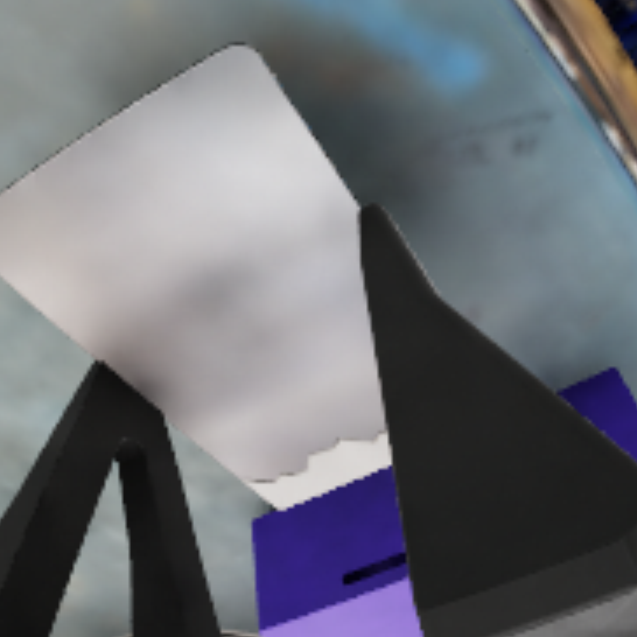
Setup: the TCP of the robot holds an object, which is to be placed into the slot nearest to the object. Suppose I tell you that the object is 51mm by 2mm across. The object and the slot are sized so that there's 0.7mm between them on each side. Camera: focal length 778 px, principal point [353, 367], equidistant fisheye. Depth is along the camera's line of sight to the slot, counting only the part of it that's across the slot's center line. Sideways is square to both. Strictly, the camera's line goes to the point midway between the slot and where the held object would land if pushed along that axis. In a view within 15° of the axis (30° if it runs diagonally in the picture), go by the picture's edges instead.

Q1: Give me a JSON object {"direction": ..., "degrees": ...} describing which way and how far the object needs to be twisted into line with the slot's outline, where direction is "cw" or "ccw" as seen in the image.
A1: {"direction": "ccw", "degrees": 2}
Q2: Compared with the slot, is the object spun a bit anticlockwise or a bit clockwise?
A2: clockwise
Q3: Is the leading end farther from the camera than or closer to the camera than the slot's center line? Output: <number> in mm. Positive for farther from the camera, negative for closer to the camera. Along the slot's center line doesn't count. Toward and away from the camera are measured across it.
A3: -0.2
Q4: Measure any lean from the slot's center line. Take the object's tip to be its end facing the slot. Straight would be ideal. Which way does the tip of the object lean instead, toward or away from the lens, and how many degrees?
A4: Away from the lens, 6°
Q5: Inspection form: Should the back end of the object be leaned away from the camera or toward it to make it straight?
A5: The back end should be leaned 6° away from the camera.
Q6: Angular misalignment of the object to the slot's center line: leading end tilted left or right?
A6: Right
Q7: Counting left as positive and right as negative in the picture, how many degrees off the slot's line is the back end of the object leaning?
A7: 5°
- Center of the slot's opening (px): [439, 544]
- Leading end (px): [381, 465]
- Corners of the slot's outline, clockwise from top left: [341, 575], [538, 497], [542, 508], [342, 587]
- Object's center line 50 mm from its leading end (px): [253, 327]
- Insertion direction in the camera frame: [0.42, 0.65, 0.63]
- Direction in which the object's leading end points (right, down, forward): [0.44, 0.54, 0.71]
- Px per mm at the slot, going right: 4.1
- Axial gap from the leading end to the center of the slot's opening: 34.4 mm
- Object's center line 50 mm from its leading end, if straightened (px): [264, 295]
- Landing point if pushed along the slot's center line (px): [437, 546]
